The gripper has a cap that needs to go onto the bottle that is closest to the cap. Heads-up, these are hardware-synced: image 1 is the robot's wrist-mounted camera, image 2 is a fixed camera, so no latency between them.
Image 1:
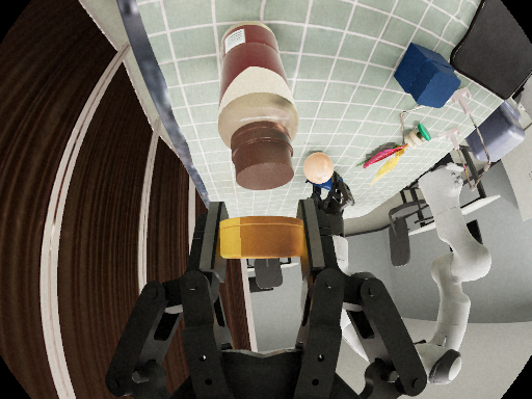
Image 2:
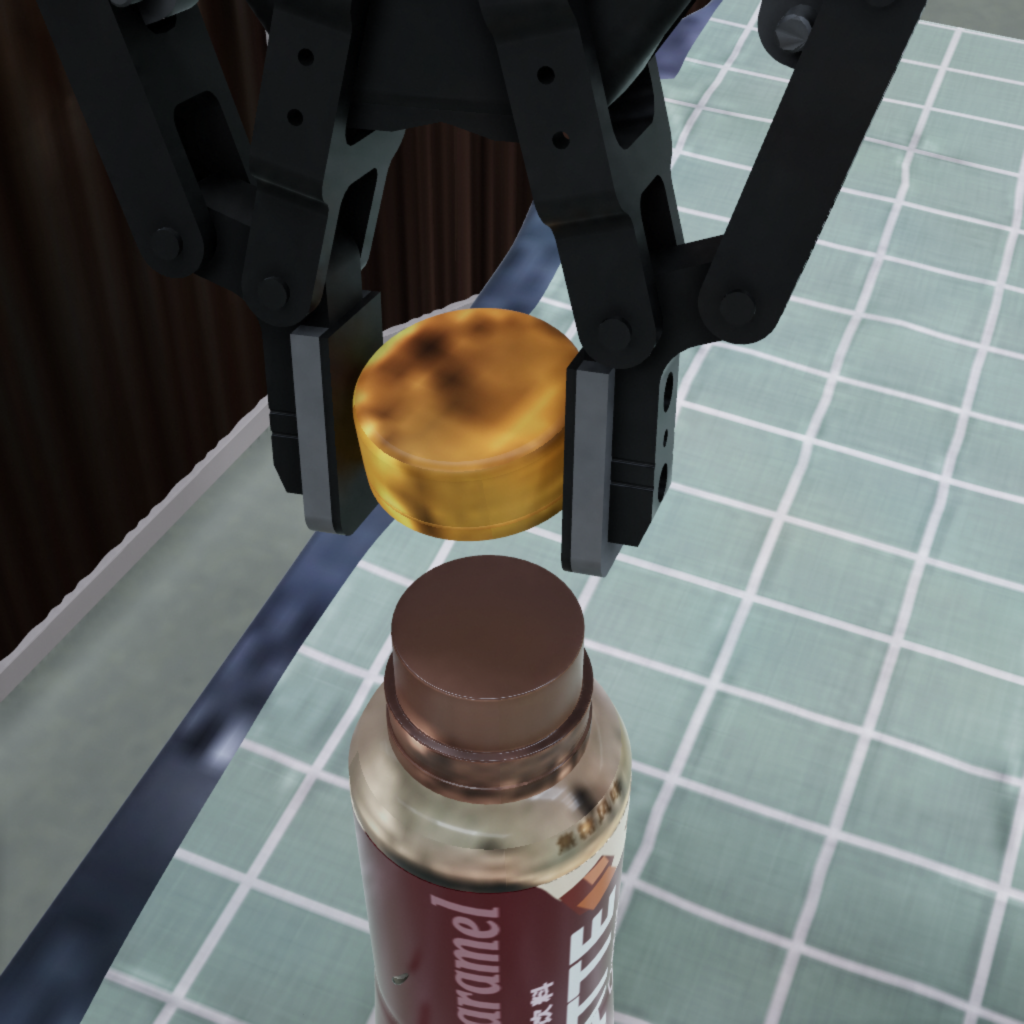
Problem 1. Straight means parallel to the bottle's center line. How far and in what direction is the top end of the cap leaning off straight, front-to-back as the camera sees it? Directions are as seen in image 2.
4° toward the camera
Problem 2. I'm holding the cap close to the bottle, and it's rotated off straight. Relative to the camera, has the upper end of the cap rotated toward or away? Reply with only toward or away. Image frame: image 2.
toward
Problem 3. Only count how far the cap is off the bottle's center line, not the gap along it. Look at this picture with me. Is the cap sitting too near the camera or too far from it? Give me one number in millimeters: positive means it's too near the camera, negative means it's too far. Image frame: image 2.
-12.7 mm
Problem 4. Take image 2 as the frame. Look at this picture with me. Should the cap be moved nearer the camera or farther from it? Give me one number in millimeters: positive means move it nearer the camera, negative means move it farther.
+12.7 mm
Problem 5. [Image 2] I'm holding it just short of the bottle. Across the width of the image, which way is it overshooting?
To the left.
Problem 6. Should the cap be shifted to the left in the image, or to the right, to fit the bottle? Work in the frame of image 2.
It should be shifted to the right.
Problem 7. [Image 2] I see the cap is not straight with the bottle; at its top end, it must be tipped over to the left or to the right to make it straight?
It must be tipped to the right.
